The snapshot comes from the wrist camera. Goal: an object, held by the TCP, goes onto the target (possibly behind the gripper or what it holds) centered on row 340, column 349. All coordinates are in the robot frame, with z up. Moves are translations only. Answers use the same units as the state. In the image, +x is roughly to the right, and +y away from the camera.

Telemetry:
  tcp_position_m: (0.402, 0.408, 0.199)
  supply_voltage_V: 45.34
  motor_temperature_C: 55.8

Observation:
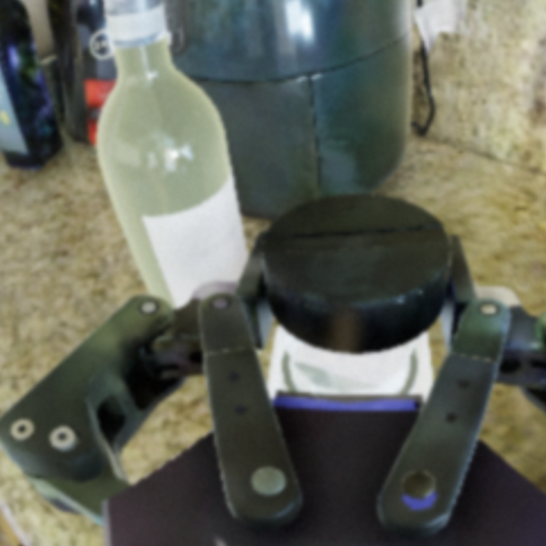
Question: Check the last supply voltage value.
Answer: 45.34 V
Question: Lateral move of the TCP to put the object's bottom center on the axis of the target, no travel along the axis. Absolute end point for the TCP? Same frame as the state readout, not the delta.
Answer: (0.399, 0.415, 0.199)
